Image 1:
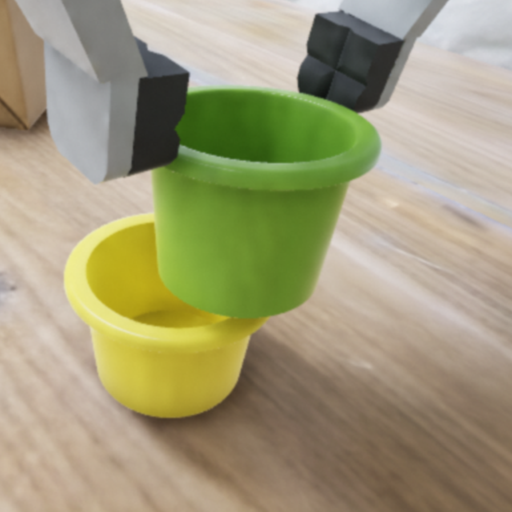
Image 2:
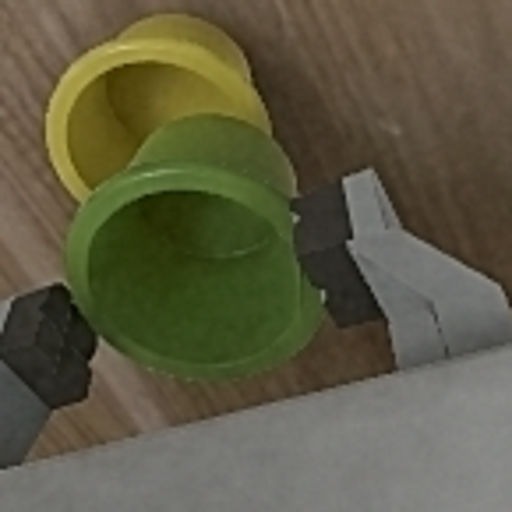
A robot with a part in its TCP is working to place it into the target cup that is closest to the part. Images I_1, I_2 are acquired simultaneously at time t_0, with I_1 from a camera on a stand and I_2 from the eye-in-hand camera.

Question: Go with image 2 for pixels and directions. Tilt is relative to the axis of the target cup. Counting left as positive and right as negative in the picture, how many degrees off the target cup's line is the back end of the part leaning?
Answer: 2°

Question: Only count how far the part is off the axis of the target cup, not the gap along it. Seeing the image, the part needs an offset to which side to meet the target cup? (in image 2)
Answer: The left

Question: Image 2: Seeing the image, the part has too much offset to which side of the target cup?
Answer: The right

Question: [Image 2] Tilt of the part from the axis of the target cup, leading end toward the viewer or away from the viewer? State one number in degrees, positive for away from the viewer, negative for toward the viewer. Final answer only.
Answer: +3

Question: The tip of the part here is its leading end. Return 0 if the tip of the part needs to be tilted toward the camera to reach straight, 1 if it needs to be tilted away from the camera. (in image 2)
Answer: 0

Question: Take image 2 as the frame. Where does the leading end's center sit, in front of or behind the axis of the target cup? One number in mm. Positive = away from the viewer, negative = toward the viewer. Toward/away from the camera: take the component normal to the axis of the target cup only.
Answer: +4.6

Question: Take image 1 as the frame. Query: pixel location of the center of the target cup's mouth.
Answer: [174, 266]

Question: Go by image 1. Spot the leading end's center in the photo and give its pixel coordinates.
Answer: [237, 268]

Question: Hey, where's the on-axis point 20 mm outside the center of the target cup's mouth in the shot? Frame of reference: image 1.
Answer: [178, 197]

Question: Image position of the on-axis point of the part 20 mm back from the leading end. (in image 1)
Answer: [246, 194]

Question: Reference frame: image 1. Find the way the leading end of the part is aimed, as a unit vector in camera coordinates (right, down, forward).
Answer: [-0.06, 0.78, 0.63]

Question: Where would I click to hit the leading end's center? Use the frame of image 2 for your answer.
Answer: [212, 188]

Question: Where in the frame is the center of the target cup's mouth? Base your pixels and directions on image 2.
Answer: [155, 147]

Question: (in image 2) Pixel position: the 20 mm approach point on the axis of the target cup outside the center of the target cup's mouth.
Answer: [139, 193]

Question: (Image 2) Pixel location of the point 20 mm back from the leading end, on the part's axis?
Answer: [201, 235]

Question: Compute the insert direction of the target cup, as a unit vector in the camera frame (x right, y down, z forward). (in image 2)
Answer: [0.19, -0.48, 0.86]

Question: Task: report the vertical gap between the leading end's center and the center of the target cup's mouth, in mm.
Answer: 4.1

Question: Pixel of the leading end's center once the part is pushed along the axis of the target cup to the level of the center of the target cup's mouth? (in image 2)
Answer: [213, 179]

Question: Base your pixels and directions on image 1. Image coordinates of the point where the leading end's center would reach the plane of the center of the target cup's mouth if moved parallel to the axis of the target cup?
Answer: [235, 281]

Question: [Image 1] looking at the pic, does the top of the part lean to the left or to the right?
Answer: left

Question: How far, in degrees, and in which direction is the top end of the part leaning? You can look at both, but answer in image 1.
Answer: 2° to the left
